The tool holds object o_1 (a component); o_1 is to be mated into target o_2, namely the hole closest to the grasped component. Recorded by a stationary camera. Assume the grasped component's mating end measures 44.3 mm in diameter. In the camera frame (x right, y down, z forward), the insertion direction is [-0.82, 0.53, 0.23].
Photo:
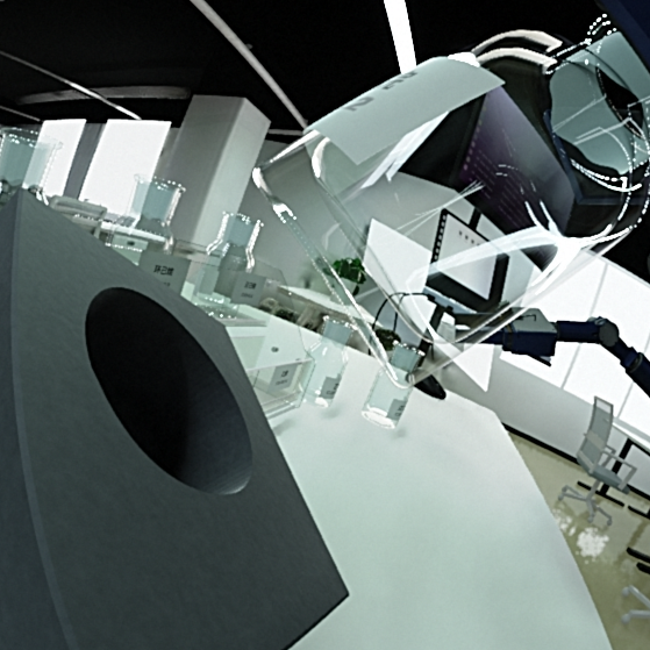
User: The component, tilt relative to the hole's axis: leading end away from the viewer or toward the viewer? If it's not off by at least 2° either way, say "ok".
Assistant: ok

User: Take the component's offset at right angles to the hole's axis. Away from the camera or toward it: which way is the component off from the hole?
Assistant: toward
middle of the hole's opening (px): (179, 384)
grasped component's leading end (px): (325, 281)
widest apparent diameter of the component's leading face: 266 px
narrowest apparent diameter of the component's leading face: 5 px
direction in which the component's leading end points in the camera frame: [-0.82, 0.53, 0.23]
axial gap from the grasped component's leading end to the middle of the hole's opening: 34.2 mm
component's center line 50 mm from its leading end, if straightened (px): (548, 143)
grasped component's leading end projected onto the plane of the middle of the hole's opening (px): (168, 389)
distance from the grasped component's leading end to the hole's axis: 5.1 mm
